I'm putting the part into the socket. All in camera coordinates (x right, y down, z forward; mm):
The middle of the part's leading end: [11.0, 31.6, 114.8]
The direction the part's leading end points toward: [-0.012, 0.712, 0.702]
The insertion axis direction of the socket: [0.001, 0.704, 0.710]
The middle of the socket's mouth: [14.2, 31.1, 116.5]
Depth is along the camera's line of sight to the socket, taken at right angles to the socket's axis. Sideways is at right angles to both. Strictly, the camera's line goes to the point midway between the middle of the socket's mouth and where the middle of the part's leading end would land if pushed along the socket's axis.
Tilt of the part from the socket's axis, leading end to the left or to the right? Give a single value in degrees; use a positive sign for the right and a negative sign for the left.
-1
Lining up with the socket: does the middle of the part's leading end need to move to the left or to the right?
right
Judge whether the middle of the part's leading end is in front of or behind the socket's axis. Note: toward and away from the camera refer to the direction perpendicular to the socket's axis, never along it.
in front
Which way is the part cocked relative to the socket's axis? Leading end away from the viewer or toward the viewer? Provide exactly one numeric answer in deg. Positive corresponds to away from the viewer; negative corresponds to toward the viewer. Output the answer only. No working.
-1
